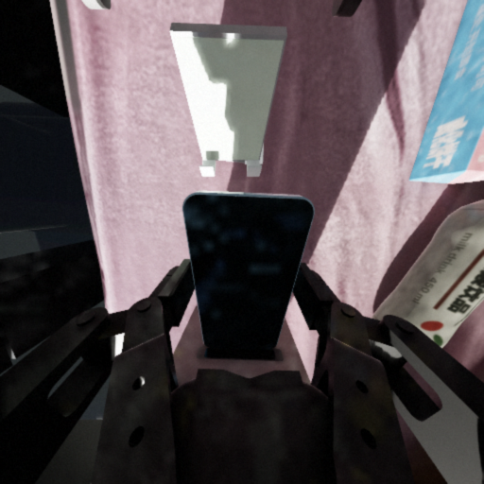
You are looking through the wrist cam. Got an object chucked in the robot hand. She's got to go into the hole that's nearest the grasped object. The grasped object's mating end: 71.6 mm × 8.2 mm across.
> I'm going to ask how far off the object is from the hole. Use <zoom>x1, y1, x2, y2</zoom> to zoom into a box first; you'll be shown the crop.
<zoom>80, 150, 320, 390</zoom>
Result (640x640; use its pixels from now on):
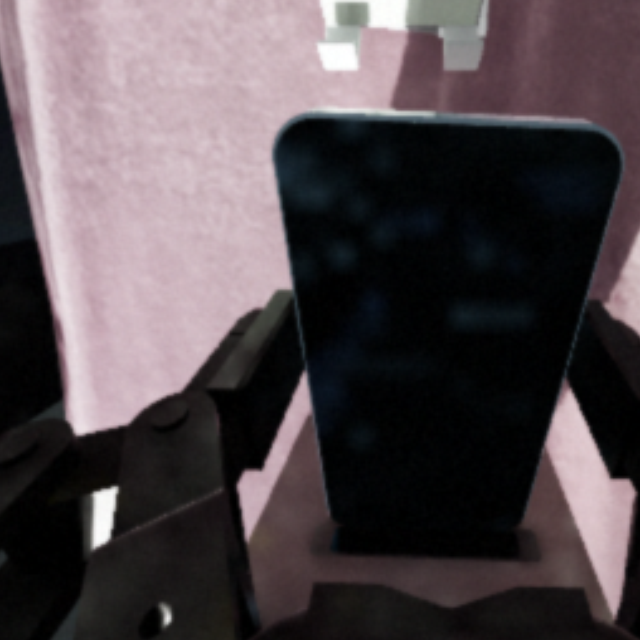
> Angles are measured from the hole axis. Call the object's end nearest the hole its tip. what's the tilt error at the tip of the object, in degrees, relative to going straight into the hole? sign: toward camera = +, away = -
-14°
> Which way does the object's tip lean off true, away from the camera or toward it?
Away
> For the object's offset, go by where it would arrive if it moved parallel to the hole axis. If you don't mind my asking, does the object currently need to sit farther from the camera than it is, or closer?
farther
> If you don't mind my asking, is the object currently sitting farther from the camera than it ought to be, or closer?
closer
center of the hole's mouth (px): [425, 542]
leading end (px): [426, 519]
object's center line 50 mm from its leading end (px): [431, 433]
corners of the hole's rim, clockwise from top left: [335, 526], [516, 531], [522, 558], [328, 553]
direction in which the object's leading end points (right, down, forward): [-0.04, 0.89, 0.46]
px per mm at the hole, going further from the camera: 2.6
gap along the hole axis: 1.4 cm
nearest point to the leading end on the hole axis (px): [427, 513]
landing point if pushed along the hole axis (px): [425, 547]
